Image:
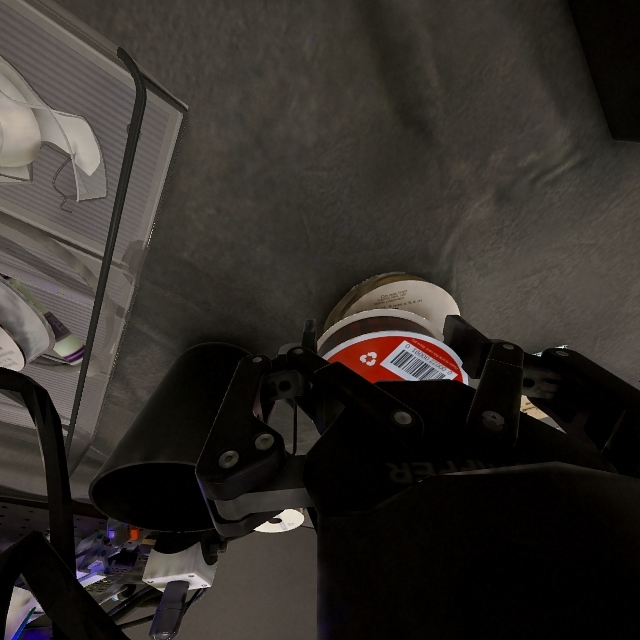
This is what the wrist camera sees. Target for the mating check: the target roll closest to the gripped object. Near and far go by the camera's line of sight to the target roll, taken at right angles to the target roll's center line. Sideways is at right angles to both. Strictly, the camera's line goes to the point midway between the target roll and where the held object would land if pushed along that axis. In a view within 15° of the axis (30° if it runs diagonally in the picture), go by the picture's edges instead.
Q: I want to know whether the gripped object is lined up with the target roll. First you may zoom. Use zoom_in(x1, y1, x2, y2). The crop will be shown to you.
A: zoom_in(280, 260, 490, 470)
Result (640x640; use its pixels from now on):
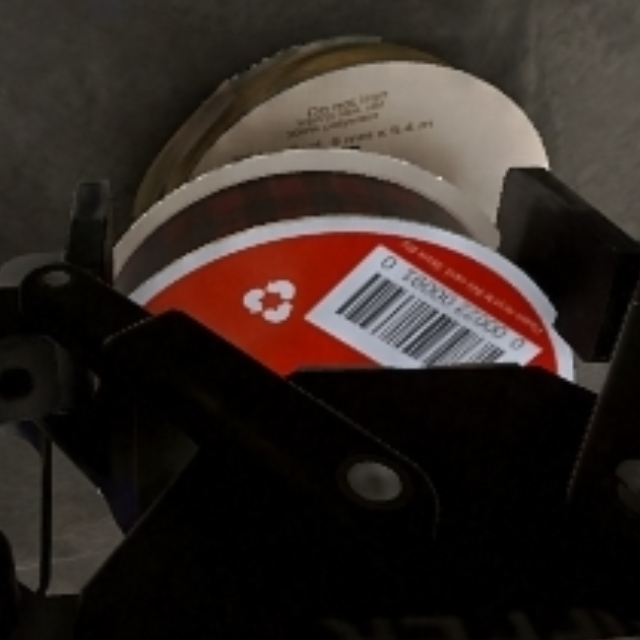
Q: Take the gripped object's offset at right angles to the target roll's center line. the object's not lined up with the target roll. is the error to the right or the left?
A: to the left
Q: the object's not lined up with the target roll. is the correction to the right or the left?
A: to the right
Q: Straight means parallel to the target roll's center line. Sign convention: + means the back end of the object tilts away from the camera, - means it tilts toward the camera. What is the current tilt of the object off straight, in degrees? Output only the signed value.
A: -5
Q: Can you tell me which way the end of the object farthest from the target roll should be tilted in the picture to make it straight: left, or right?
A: Right
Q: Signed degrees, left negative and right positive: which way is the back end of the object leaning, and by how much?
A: -4°
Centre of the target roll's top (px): [300, 256]
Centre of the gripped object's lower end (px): [296, 340]
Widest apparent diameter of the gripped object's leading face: 438 px
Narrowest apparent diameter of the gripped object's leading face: 334 px
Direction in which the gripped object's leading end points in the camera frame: [0.02, -0.47, 0.88]
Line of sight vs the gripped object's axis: 42°
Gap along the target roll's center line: 24.0 mm
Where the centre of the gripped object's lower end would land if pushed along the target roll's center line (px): [271, 275]
